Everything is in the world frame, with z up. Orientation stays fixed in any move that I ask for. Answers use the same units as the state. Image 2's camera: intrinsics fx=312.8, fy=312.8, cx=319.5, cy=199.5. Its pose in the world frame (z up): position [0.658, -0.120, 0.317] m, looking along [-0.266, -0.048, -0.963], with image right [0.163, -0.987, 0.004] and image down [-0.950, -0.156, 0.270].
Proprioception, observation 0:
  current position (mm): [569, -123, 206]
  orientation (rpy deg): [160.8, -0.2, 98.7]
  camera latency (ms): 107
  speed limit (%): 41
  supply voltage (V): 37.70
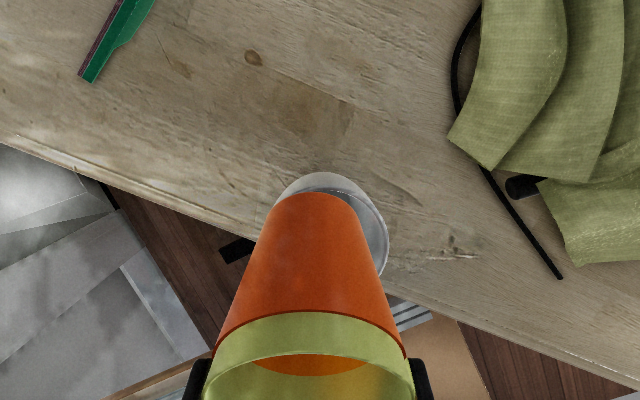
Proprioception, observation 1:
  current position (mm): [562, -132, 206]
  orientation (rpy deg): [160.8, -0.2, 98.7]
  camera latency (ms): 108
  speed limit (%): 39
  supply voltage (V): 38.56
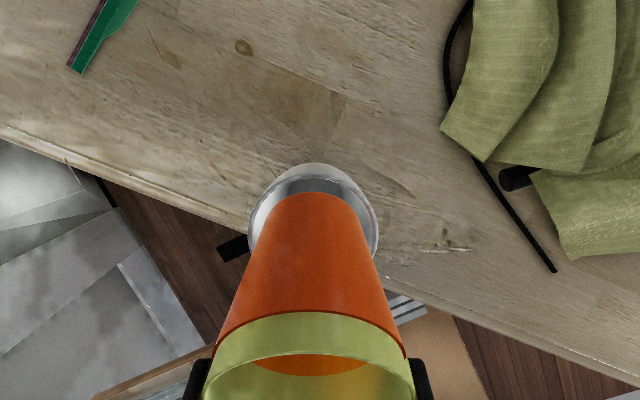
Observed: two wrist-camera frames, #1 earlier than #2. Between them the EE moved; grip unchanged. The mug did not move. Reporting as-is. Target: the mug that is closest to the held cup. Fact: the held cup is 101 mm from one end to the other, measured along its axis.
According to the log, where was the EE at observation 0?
[569, -123, 206]
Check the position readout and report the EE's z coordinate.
206
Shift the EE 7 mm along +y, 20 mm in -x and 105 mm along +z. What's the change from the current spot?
[-20, 7, 105]
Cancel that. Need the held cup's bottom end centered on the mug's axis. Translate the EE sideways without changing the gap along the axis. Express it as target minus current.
[-15, -2, 0]
